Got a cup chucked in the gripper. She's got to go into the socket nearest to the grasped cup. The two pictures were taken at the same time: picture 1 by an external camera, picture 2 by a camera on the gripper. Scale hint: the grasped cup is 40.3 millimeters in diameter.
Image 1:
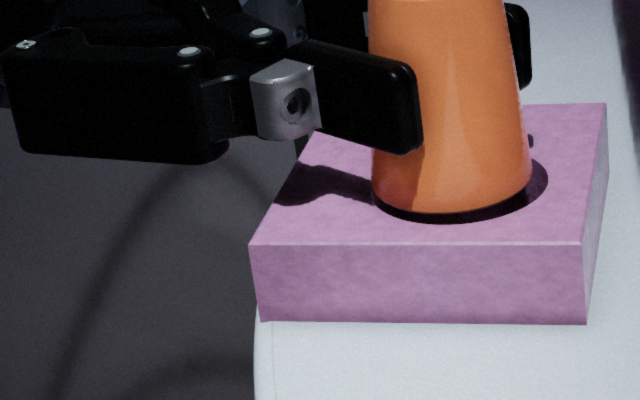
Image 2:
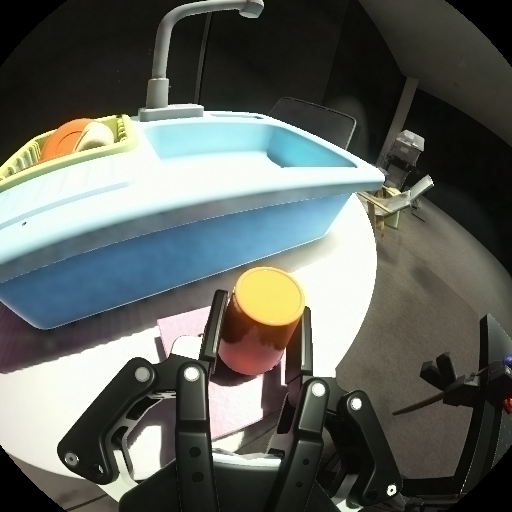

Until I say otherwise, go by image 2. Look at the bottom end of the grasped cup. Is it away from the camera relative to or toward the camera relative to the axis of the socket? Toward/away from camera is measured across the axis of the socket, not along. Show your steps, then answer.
Image 2: leading end at (249, 343), socket at (250, 341)
Image 1: leading end at (451, 176), socket at (458, 184)
Let g be the gap along the axis, d the offset away from image 2's camera, and s the offset to the right in image 2
s ≈ 0.3 mm
In image 2 it looks -1.6 mm out along the axis: 0.42 g + 0.91 d = -1.6
In image 1 it looks 1.9 mm out along the axis: 0.9 g - 0.35 d - 0.24 s = 1.9
Solving: g = 1.3 mm, d = -2.3 mm
So: toward
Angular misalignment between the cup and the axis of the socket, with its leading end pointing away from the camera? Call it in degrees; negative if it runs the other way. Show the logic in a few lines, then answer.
If it were straight, the cup would be seen about 24° from end-on
It's seen about 25° from end-on
Its tail end leans 25 - 24 = 1° away from the camera, so its leading end points toward the camera
So: -1
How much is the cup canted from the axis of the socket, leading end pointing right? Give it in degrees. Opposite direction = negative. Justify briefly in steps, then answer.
Leading end at (249, 343)
50 mm back along its center line: (269, 297)
If it were straight, that would be at (267, 298)
The difference has a component of 1.7 px right
At about 2.35 px/mm, that's 1.7 / 2.35 = 0.7 mm
Its tail end leans asin(0.7 / 50) = 1° that way, so its leading end points left
So: -1
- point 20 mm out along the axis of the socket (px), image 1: (451, 110)
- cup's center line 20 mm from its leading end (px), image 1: (444, 104)
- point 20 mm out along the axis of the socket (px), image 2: (255, 326)
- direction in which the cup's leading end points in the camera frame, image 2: [-0.19, 0.72, 0.67]
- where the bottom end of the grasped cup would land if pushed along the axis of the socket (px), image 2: (249, 344)
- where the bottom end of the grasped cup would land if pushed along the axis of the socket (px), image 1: (452, 181)
